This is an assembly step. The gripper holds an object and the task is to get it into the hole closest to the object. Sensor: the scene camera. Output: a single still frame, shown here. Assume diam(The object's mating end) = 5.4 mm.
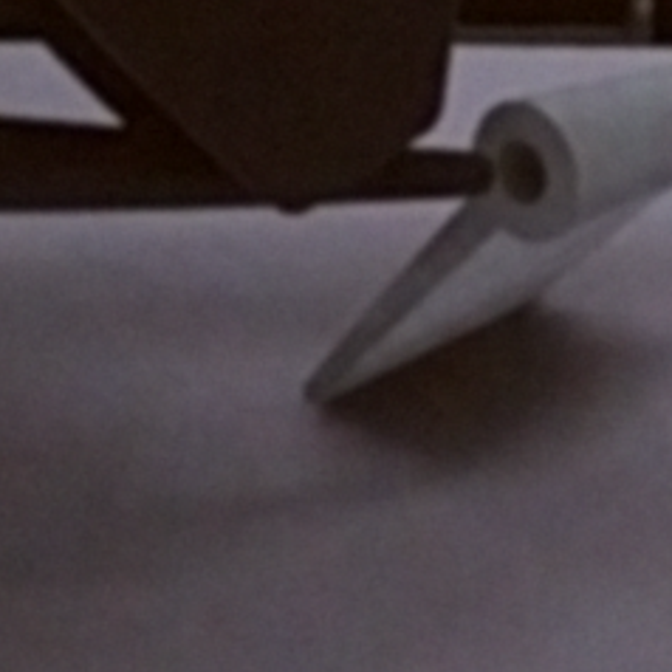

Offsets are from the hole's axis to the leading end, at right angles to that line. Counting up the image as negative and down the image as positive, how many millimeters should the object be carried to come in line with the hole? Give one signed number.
+0.7 mm
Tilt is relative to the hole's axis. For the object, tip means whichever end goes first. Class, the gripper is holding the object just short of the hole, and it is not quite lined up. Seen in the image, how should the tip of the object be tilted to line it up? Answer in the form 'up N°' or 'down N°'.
up 12°
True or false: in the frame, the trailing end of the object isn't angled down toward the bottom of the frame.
True
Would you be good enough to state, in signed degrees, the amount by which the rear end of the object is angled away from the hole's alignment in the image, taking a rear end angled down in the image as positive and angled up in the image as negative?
-12°
